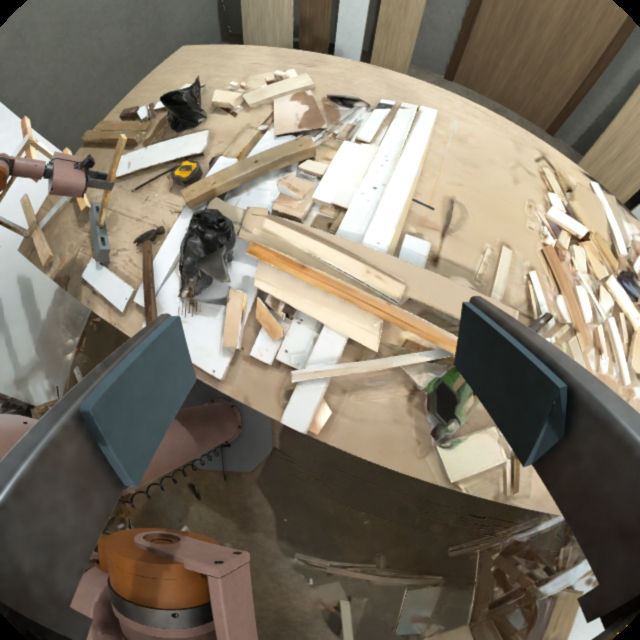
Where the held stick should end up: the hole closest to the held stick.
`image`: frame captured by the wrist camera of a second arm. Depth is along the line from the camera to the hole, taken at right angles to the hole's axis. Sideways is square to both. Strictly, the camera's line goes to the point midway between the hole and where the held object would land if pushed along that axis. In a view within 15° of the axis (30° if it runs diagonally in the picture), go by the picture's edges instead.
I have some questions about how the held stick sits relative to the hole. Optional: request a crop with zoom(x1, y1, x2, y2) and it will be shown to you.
zoom(40, 170, 140, 270)
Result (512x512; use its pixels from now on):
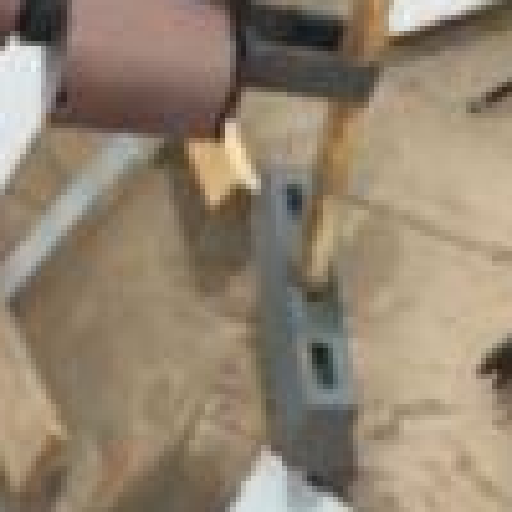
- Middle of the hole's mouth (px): (308, 280)
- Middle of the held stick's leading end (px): (308, 273)
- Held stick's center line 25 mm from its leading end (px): (315, 237)
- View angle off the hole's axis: 49°
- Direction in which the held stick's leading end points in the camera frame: [-0.59, 0.58, 0.57]

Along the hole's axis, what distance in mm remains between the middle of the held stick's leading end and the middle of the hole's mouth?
Can't tell exactly at this size: roughly 0 to 52 mm. A closer look would help.
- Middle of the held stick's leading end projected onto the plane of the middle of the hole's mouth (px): (305, 281)
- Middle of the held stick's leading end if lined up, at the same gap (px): (310, 273)

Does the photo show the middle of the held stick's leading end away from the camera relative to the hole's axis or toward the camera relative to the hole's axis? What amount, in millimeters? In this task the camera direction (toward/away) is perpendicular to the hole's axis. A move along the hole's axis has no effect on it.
Can't tell exactly from this view: probably between 15.0 mm toward and 3.0 mm away. A closer look or another angle would help.

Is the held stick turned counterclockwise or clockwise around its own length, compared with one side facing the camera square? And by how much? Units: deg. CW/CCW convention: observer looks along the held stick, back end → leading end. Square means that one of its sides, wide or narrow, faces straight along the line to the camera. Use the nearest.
Hard to tell from this view: probably between 3° counterclockwise and 33° counterclockwise. I'd look again from closer, or from another side.

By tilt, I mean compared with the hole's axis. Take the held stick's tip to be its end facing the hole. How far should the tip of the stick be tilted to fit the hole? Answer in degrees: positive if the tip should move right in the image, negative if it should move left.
-8°

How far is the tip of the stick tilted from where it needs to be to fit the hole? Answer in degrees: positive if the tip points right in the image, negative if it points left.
+8°

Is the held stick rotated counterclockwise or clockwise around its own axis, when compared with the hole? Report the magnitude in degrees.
Can't tell exactly from this view: somewhere between 3° counterclockwise and 34° counterclockwise. I'd look again from closer, or from another side.

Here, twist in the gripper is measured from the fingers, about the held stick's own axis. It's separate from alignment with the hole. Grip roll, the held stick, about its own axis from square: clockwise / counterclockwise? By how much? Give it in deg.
Unclear from this view: probably between 6° clockwise and 25° counterclockwise. I'd look again from closer, or from another side.

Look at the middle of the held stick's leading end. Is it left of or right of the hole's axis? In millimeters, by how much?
Can't tell exactly from this view: somewhere between 9.0 mm left and 4.0 mm right. A closer look or another angle would help.
